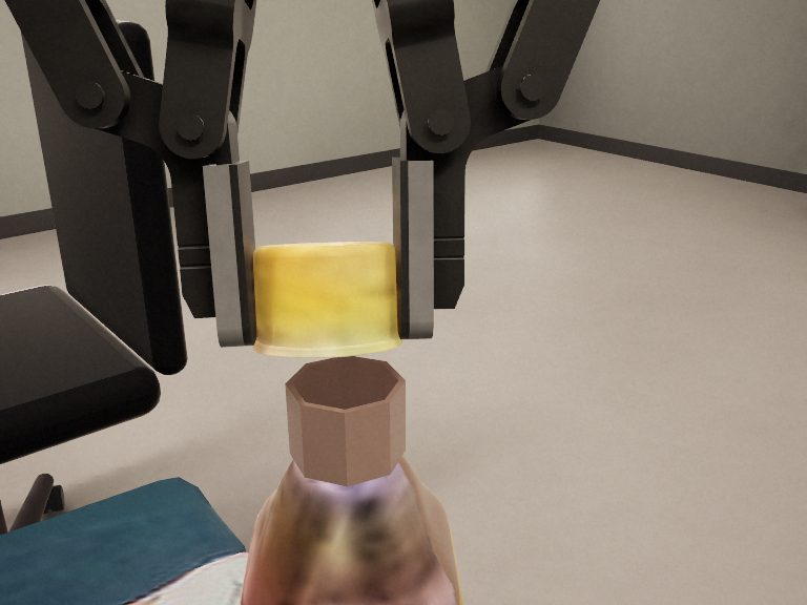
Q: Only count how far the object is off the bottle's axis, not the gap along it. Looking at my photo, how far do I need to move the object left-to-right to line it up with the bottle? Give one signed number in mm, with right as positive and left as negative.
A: +3.5 mm

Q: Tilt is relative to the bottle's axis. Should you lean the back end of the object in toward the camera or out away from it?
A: toward

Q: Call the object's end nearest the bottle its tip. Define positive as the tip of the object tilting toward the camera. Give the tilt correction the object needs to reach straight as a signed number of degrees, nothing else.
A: -17
